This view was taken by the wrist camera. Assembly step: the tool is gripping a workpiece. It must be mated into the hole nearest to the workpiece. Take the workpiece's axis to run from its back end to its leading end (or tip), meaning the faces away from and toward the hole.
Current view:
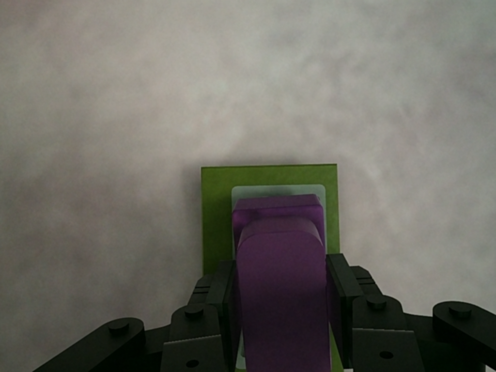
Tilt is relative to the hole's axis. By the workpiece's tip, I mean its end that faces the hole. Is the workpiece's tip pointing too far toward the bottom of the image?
No
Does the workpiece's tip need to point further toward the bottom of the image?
Yes
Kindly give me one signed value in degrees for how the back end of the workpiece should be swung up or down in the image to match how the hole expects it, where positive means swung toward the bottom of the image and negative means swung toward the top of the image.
-15°
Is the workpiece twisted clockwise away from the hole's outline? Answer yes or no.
No
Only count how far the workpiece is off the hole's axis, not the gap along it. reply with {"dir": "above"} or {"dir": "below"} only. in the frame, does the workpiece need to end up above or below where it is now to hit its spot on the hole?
{"dir": "below"}
